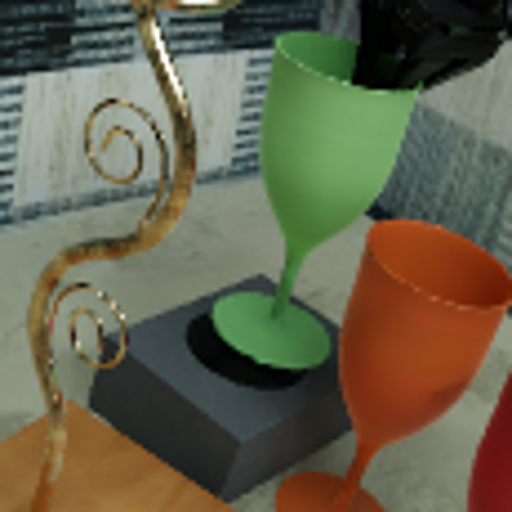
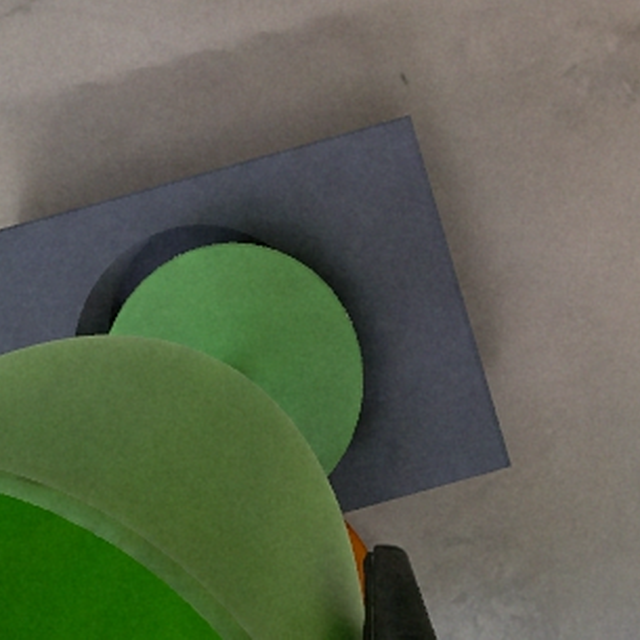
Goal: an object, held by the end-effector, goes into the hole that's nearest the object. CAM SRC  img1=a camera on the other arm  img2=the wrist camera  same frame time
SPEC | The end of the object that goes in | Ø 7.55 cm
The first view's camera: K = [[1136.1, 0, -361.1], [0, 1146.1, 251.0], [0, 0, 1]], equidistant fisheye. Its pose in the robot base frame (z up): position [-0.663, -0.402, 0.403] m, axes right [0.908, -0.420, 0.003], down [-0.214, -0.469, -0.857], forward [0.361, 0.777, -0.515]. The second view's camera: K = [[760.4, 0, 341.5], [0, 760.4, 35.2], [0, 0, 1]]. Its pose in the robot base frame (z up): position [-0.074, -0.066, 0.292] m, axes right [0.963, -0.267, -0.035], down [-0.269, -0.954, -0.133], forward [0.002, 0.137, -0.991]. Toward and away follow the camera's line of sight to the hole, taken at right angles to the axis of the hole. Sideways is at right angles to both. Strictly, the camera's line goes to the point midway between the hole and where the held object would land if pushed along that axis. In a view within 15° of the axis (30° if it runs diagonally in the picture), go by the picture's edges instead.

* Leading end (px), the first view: (271, 331)
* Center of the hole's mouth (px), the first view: (246, 348)
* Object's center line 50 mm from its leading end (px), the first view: (295, 255)
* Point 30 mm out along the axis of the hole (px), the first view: (261, 305)
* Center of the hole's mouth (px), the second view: (198, 354)
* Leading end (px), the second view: (232, 377)
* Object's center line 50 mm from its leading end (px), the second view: (193, 444)
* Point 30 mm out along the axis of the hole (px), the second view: (173, 386)
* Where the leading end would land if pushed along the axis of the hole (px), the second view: (239, 364)
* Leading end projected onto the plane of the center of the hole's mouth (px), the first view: (265, 349)
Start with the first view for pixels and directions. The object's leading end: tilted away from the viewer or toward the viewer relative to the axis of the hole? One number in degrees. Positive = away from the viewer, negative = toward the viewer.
-1
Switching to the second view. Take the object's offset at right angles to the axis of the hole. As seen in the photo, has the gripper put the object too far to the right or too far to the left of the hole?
It has put it too far to the right.
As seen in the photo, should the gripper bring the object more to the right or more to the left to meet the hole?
It should bring it more to the left.
